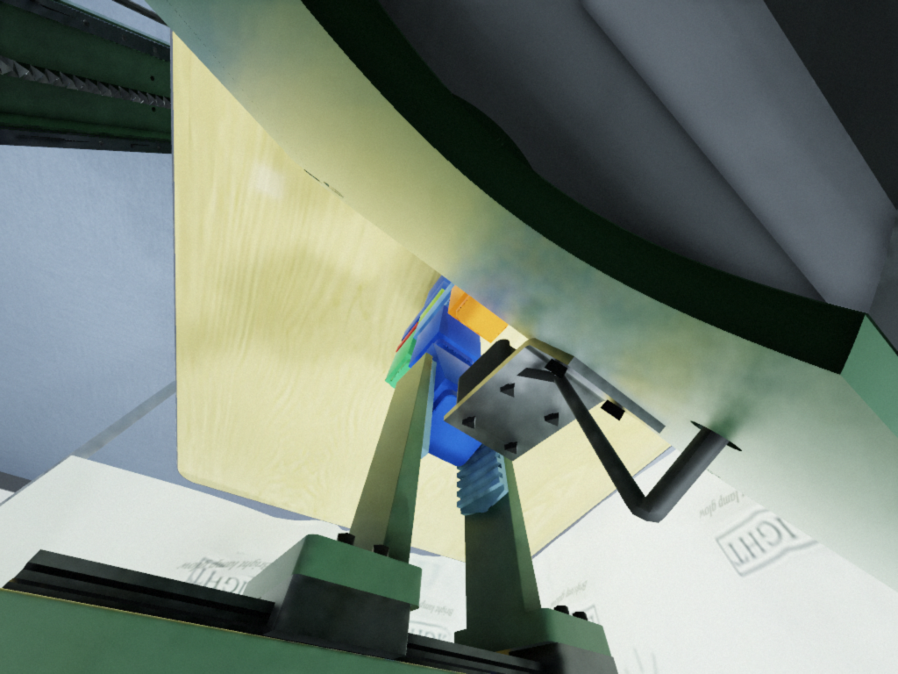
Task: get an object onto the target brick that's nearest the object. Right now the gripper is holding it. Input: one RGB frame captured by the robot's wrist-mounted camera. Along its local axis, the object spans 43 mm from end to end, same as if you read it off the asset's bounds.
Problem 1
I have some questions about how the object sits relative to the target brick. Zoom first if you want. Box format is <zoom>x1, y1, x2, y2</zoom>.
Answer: <zoom>320, 290, 530, 500</zoom>
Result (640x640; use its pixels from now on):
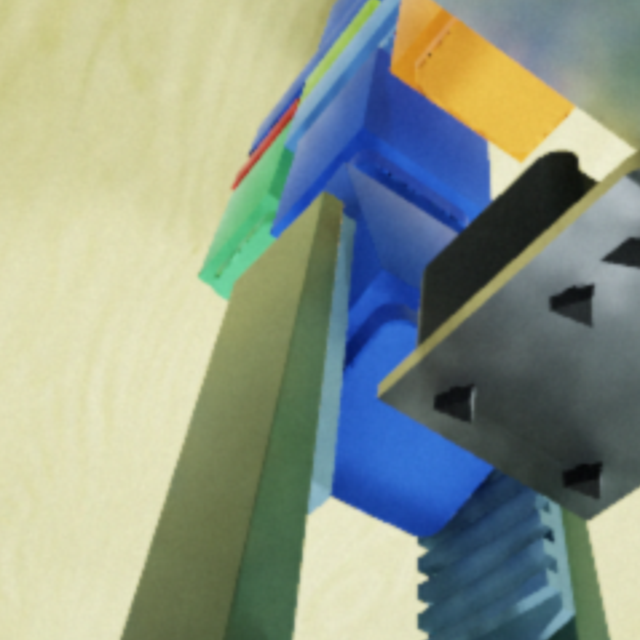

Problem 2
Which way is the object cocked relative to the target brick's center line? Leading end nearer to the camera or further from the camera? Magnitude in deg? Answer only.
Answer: Further, 11 degrees
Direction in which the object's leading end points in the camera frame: [-0.18, -0.34, 0.92]
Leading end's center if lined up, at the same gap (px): (369, 296)
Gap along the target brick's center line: 1.74 cm

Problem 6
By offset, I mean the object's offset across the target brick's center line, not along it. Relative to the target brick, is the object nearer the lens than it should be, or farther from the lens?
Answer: Nearer

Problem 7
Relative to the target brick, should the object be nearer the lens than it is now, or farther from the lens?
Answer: Farther

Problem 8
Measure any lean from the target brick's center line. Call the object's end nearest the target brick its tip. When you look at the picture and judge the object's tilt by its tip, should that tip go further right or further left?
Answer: The tip should go further right.

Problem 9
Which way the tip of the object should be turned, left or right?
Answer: It should be turned to the right.
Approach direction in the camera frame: [0.06, -0.49, 0.87]
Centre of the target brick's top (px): (377, 239)
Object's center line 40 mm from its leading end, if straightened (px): (337, 460)
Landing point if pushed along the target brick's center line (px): (372, 222)
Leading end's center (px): (364, 278)
